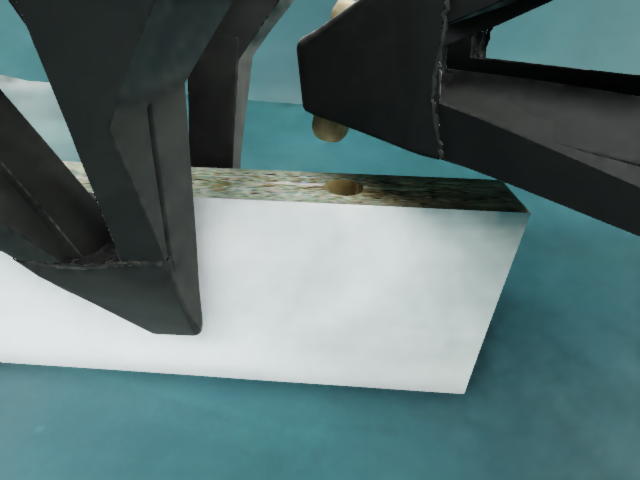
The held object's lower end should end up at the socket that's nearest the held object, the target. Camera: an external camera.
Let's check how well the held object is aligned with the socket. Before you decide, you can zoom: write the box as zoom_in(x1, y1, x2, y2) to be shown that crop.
zoom_in(290, 100, 400, 210)
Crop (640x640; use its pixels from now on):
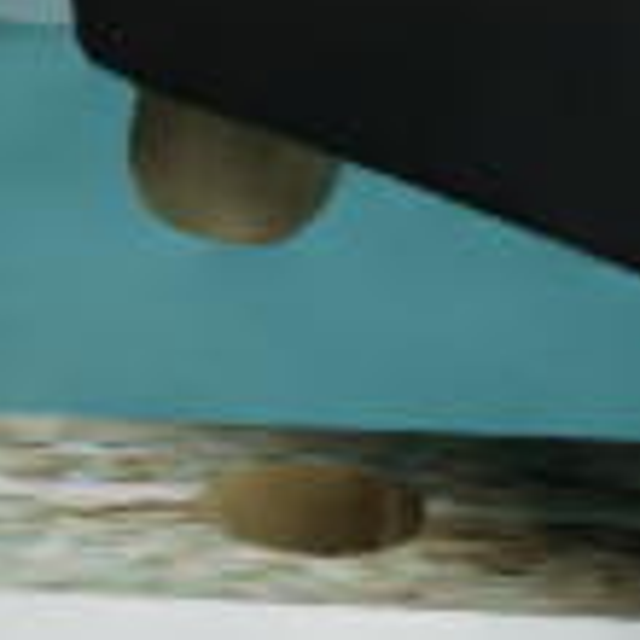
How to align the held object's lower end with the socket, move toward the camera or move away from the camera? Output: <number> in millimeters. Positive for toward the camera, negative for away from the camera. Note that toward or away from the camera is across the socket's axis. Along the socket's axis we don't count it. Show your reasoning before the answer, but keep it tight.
Leading end at (222, 214), socket at (311, 507)
Gap along the axis ≈ 8.2 mm
Pushed straight in, it lands at (215, 426)
Its miss has a component of 77.6 px away from the camera
Scale that way ≈ 10.58 px/mm
Offset = 77.6 / 10.58 = 7.3 mm
Answer: 7.3
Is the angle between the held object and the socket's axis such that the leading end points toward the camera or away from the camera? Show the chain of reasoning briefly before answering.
If it were straight, the held object would be seen about 73° from end-on
It's seen about 68° from end-on
Its back end leans 73 - 68 = 5° toward the camera, so its leading end points away from the camera
Answer: Away
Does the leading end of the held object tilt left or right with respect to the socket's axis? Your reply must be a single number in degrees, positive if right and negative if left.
-10
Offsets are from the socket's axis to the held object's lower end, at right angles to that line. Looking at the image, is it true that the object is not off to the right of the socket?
Yes
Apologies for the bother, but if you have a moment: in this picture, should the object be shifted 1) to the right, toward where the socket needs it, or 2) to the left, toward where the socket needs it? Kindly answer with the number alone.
1
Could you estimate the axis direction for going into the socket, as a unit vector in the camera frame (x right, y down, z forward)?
[-0.02, 0.85, 0.53]
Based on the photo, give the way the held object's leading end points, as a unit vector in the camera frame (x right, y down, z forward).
[-0.18, 0.77, 0.61]
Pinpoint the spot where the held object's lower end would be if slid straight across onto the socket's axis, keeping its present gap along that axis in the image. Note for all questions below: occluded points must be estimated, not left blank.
(324, 282)
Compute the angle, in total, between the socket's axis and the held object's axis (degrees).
11°
